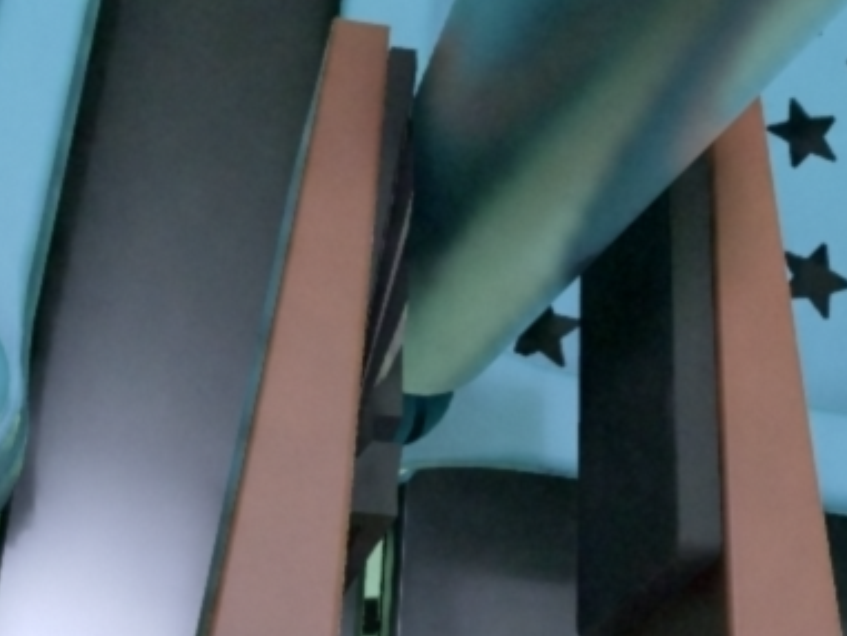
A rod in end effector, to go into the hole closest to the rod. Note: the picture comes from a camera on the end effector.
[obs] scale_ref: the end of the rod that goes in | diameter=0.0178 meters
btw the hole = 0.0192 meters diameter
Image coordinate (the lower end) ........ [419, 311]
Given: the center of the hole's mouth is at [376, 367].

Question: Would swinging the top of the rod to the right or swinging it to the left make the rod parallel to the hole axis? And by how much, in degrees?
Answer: Right, 0.4°

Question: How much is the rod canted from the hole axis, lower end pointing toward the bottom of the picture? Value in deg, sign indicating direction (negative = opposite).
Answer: -1.0

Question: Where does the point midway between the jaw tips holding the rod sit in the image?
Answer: [509, 144]

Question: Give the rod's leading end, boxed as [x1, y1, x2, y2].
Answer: [333, 228, 503, 397]

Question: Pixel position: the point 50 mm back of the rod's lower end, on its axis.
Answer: [539, 130]

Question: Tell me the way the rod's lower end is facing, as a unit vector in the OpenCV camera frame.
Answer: [-0.17, 0.42, 0.89]

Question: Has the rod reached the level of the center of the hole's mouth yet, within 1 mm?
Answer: No

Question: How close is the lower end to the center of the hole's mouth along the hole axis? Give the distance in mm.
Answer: 34.0 mm

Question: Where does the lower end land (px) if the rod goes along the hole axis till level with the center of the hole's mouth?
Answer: [366, 393]
